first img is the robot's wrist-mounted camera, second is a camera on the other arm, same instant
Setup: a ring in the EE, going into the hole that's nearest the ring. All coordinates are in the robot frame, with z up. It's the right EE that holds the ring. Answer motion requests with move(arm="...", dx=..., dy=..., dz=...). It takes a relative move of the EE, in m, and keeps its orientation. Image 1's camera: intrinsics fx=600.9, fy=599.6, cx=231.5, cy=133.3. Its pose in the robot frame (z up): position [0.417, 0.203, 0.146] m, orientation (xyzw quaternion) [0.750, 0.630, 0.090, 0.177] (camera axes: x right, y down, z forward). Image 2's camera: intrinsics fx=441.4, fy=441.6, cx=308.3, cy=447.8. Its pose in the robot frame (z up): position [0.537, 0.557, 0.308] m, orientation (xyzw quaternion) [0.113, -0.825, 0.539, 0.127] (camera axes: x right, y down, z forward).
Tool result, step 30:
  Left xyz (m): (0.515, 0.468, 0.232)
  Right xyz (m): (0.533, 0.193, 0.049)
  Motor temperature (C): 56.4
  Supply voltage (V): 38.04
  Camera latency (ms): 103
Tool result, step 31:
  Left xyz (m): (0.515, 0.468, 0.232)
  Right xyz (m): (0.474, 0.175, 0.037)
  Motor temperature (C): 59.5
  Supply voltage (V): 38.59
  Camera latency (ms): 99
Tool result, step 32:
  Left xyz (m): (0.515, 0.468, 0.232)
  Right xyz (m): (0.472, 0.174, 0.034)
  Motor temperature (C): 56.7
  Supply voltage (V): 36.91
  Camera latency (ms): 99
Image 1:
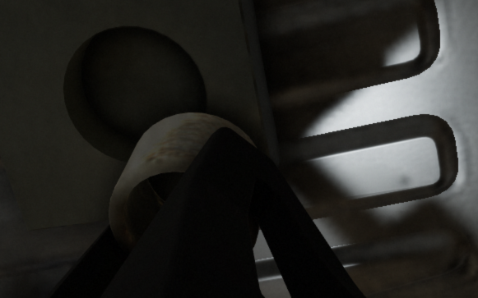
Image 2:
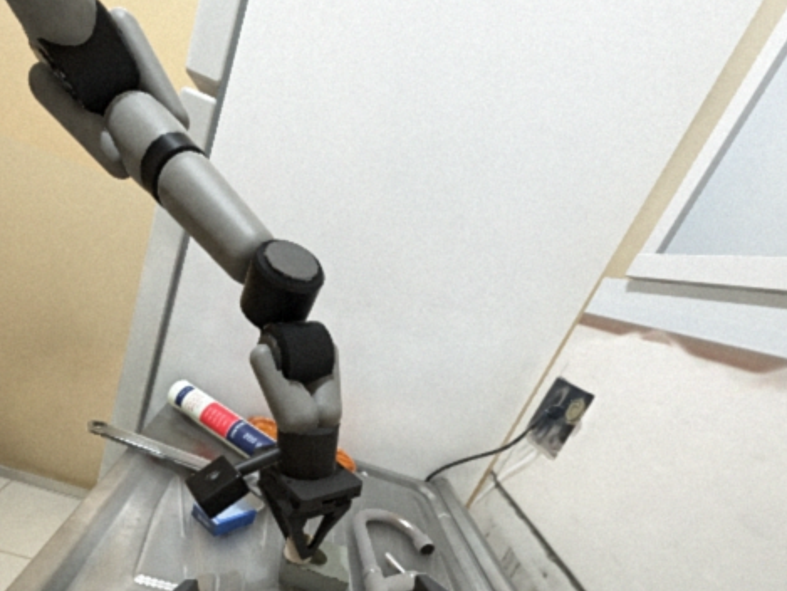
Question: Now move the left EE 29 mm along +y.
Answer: move(arm="left", dx=0.000, dy=0.029, dz=0.000)

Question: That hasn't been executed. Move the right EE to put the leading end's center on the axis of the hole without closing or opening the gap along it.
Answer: move(arm="right", dx=-0.018, dy=-0.011, dz=0.000)
